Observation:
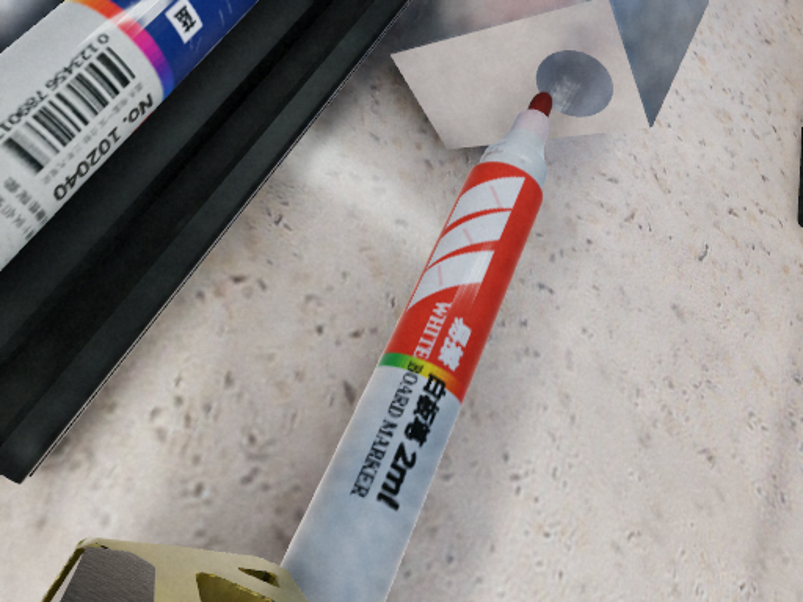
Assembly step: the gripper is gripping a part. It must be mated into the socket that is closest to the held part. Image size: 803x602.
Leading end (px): (545, 94)
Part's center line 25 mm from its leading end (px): (506, 183)
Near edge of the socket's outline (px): (590, 55)
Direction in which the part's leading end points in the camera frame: [0.40, -0.83, 0.39]
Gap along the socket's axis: 1.5 mm
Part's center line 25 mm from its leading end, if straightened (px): (497, 178)
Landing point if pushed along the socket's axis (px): (548, 89)
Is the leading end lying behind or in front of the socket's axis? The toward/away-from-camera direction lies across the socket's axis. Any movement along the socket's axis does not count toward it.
Behind
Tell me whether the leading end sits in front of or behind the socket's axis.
Behind
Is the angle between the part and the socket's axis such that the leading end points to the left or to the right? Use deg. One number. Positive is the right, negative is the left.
-5
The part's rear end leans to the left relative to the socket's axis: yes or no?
No
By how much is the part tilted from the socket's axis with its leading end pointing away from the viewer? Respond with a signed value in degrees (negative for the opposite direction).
0
